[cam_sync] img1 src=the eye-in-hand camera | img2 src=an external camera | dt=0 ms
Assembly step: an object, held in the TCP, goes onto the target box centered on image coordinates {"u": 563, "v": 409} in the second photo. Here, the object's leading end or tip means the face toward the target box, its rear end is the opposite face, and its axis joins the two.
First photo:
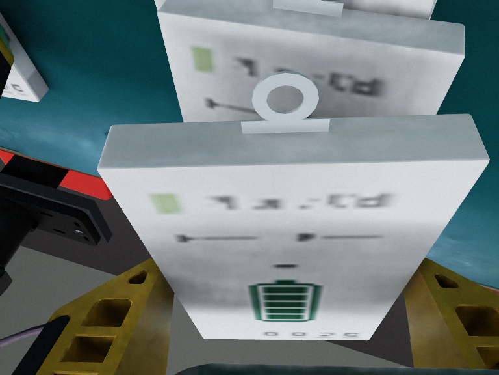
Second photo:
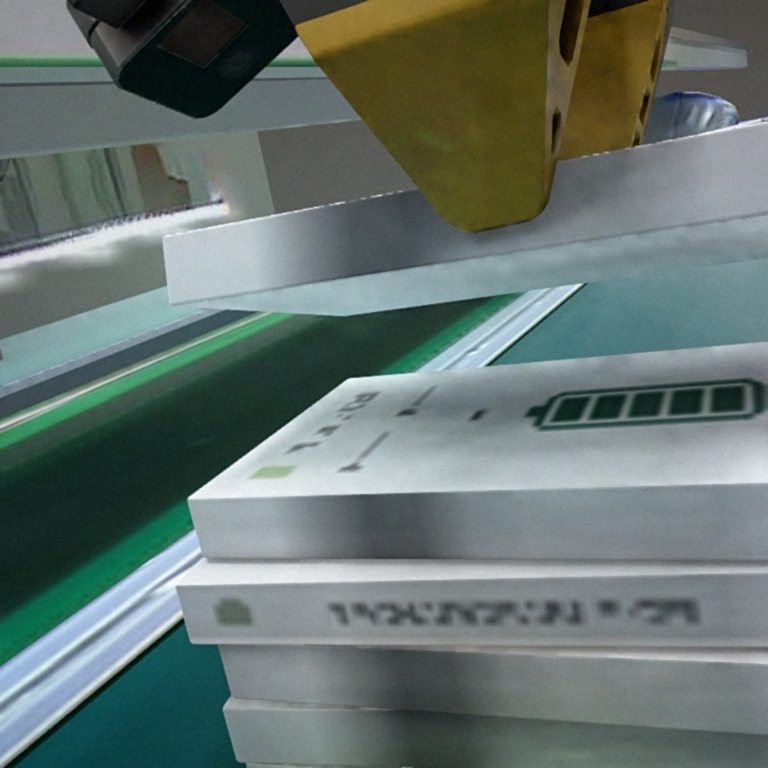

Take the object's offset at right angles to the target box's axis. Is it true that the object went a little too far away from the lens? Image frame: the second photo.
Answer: Yes
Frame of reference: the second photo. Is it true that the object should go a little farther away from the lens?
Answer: No
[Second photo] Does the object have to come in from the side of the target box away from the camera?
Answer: Yes
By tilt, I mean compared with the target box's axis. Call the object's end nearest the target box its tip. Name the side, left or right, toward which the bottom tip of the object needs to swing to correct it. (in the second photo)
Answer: right
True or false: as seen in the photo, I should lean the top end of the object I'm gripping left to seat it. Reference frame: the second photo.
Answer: True
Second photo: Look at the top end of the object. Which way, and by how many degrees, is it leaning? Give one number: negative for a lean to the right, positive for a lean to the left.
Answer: -2°
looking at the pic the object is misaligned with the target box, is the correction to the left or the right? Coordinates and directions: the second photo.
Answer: to the left
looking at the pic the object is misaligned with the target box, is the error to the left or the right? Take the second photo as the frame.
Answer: to the right
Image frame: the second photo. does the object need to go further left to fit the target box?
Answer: yes
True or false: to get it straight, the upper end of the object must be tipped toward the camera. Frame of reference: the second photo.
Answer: True
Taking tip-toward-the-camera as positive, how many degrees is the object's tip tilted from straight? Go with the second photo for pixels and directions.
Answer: 14 degrees
